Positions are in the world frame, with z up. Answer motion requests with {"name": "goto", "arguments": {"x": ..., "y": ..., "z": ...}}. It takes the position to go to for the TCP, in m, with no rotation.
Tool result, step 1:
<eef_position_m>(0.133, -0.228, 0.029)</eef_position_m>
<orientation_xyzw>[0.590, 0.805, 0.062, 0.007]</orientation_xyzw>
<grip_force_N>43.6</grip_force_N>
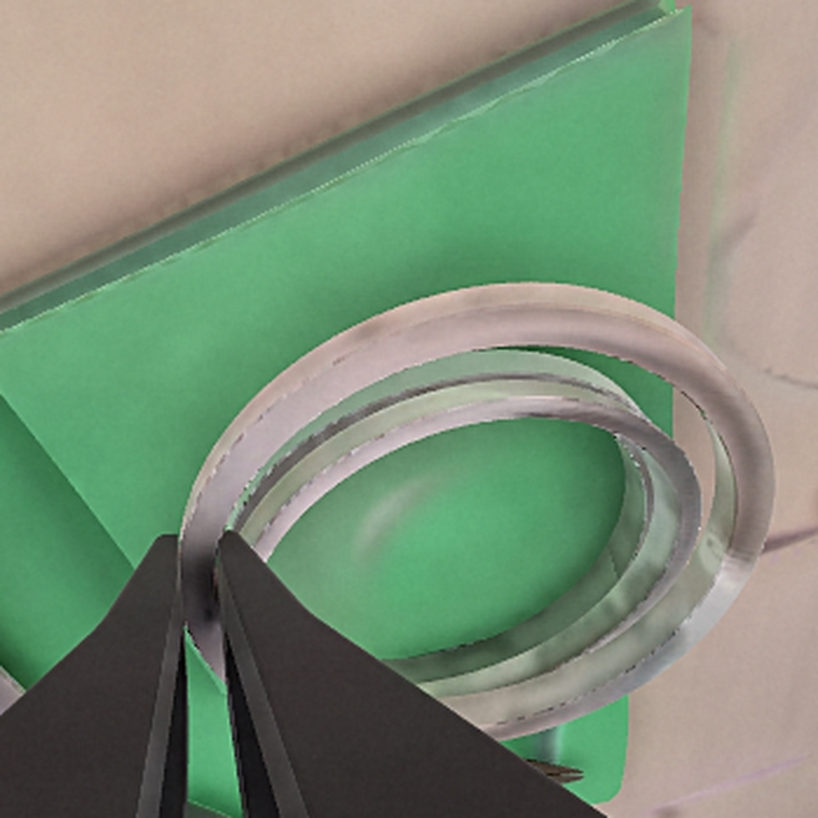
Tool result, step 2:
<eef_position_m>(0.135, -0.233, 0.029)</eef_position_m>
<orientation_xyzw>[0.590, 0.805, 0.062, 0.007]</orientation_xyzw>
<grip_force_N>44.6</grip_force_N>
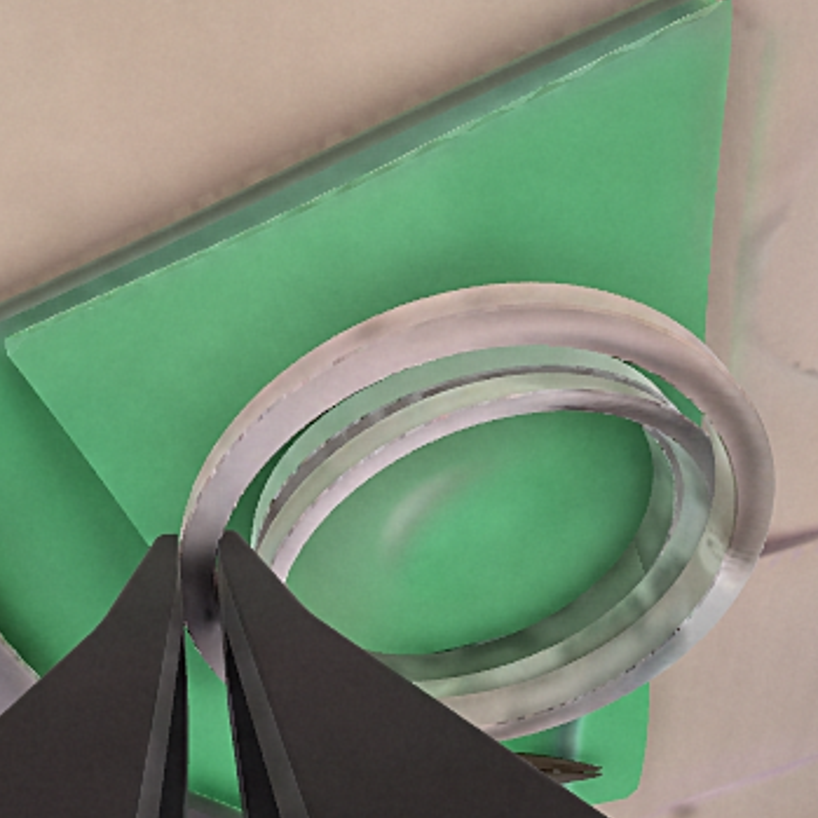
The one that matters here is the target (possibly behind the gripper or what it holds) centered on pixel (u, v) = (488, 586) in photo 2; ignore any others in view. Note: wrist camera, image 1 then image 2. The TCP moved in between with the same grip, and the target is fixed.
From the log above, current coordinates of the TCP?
(0.135, -0.233, 0.029)
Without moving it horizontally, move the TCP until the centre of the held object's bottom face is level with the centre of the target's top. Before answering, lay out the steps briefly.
Now at (0.135, -0.233, 0.029)
Move by (0.000, 0.000, -0.009)
x: 0.135 + 0.000 = 0.135
y: -0.233 + 0.000 = -0.233
z: 0.029 - 0.009 = 0.020
=> {"name": "goto", "arguments": {"x": 0.135, "y": -0.233, "z": 0.020}}
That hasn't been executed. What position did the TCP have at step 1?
(0.133, -0.228, 0.029)
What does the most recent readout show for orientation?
[0.590, 0.805, 0.062, 0.007]
